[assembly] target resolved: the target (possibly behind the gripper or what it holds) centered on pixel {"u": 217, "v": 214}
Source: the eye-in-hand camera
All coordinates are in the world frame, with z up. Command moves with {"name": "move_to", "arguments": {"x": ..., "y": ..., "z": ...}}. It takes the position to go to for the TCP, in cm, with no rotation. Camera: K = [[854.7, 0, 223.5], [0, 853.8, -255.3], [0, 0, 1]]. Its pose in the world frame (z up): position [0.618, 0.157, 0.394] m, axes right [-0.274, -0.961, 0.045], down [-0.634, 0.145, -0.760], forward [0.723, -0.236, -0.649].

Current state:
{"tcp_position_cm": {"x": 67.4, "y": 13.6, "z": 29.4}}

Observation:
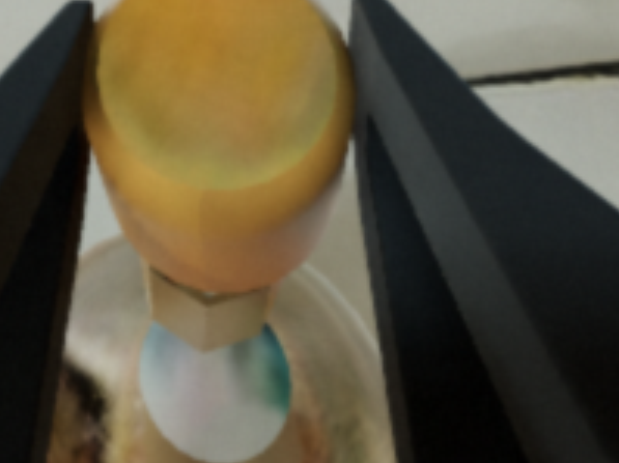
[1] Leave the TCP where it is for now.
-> {"name": "move_to", "arguments": {"x": 67.4, "y": 13.6, "z": 29.4}}
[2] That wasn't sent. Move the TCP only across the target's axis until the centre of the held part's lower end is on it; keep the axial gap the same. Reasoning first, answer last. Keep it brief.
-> Now at {"x": 67.4, "y": 13.6, "z": 29.4}
Move by {"x": 0.6, "y": -0.2, "z": 0.0}
x: 67.4 + 0.6 = 68.0
y: 13.6 - 0.2 = 13.4
z: 29.4 + 0.0 = 29.4
=> {"name": "move_to", "arguments": {"x": 68.0, "y": 13.4, "z": 29.4}}
